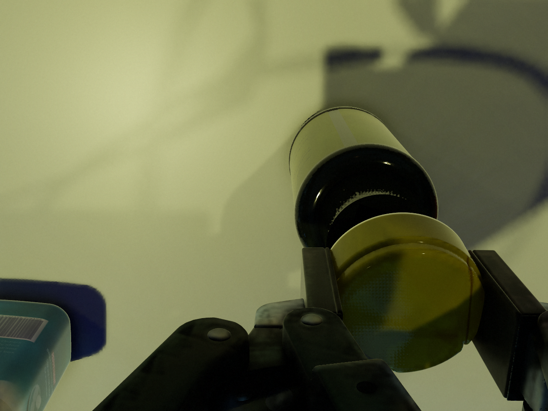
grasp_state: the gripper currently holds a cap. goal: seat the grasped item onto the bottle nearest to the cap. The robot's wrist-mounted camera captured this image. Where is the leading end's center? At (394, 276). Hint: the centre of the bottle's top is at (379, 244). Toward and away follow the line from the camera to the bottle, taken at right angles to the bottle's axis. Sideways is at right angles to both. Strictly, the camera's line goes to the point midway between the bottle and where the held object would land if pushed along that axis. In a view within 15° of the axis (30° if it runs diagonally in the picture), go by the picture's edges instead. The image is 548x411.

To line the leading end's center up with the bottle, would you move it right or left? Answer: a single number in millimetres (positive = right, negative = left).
-0.5
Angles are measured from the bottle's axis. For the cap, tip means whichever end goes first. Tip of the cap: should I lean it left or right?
Left.
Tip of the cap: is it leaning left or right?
Right.
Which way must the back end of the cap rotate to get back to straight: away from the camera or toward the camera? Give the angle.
Toward the camera, 10°
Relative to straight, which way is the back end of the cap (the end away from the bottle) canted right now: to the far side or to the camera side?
Far side
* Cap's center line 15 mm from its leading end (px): (405, 311)
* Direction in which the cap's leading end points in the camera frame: [-0.01, -0.49, 0.87]
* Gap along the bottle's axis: 23.2 mm
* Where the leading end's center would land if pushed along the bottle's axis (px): (380, 243)
